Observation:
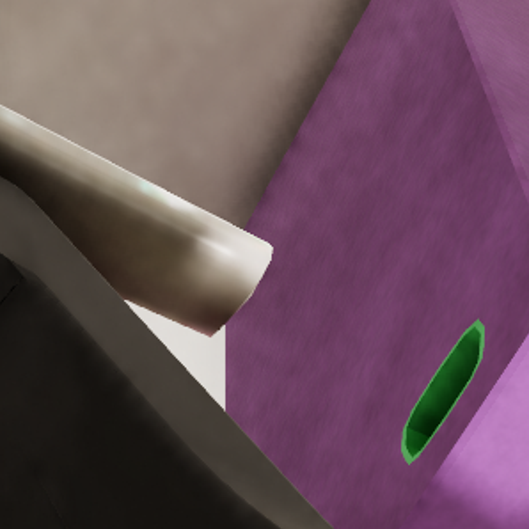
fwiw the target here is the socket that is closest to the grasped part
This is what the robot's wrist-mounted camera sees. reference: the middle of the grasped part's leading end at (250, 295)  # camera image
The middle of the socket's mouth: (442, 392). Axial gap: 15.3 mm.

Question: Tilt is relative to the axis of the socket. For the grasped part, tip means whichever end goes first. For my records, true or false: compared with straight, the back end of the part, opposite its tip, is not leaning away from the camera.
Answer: True
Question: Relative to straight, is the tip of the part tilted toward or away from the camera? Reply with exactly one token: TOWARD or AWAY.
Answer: AWAY
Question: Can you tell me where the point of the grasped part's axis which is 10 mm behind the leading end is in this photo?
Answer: (118, 236)
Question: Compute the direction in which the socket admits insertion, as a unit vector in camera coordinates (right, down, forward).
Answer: [0.89, 0.39, 0.25]
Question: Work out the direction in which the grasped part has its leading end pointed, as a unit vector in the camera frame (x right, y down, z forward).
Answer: [0.82, 0.38, 0.43]
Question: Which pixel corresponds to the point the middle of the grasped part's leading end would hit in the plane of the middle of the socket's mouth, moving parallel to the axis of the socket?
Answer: (451, 381)
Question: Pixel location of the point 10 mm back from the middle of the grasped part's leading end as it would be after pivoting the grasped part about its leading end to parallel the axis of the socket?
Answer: (111, 235)
